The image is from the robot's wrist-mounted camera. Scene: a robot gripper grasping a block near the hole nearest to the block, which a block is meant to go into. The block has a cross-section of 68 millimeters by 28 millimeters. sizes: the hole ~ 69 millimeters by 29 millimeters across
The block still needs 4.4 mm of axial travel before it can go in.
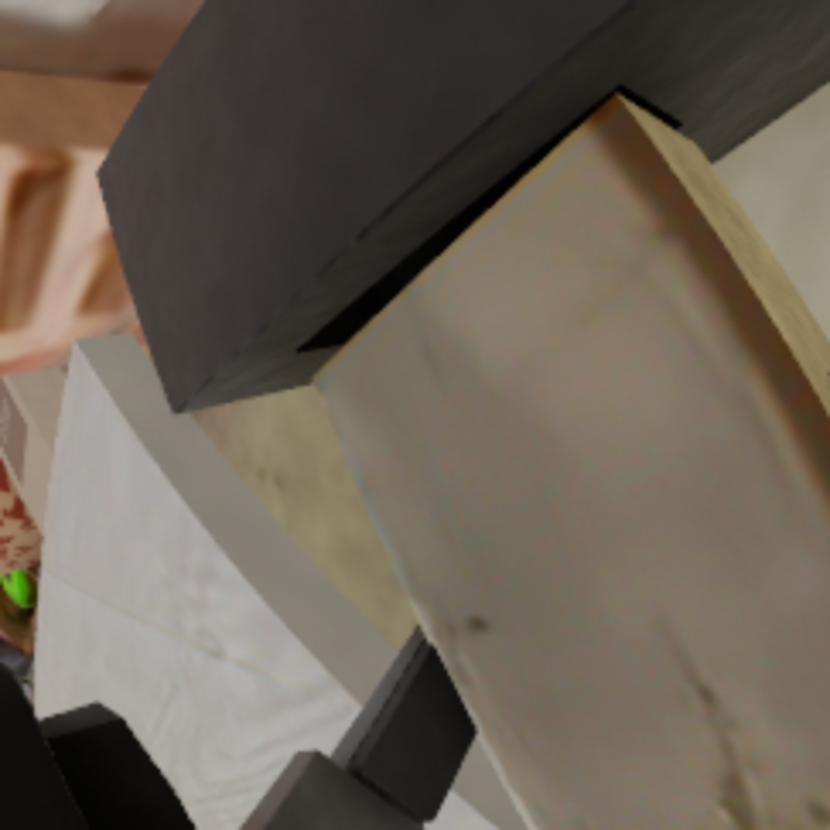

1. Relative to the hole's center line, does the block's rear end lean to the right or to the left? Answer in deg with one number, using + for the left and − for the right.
0
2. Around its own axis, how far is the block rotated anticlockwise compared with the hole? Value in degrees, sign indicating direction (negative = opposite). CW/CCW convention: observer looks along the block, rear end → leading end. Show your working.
Across its leading end, its midline runs from (371, 372) to (661, 121)
Matched to the hole, that would run from (367, 373) to (664, 123)
So it's rolled about 2° anticlockwise
Answer: +2
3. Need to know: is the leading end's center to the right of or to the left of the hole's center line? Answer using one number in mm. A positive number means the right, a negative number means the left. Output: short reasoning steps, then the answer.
Leading end at (495, 264), hole at (481, 240)
Gap along the axis ≈ 4.4 mm
Pushed straight in, it lands at (482, 240)
Its miss has a component of 1.1 px to the right
Scale that way ≈ 6.33 px/mm
Offset = 1.1 / 6.33 = 0.2 mm
Answer: +0.2
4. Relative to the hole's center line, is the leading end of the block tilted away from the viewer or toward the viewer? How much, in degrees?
Away, 8°
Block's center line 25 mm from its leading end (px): (571, 404)
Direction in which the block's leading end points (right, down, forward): [-0.43, -0.83, 0.36]
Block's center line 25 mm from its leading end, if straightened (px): (573, 405)
